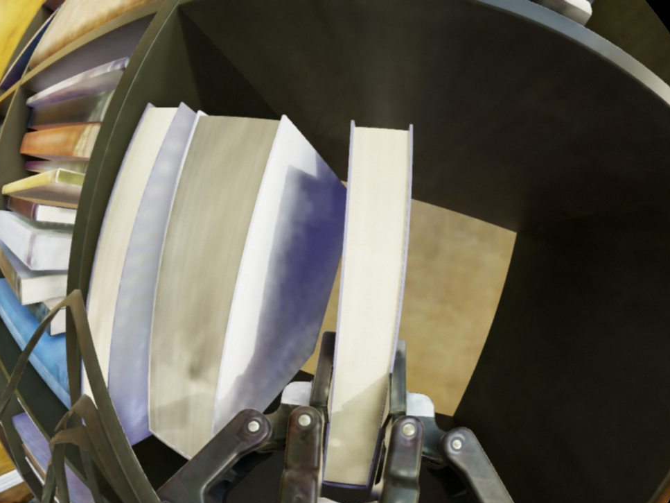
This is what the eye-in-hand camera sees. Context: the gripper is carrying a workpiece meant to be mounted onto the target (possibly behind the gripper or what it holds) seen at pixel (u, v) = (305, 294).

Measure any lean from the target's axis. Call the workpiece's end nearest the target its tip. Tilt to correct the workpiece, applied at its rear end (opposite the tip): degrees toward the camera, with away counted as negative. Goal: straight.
2°
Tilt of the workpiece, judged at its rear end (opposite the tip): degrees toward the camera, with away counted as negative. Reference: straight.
-2°
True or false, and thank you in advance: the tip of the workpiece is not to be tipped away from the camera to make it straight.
False
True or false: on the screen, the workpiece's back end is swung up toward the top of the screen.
True
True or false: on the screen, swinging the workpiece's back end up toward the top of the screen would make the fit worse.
True
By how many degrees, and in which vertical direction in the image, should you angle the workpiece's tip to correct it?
12° up
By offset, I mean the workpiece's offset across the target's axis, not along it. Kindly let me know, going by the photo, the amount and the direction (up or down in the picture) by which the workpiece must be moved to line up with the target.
Down, 19.6 mm
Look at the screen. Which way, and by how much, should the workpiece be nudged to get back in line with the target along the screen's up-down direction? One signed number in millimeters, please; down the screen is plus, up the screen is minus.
+19.6 mm
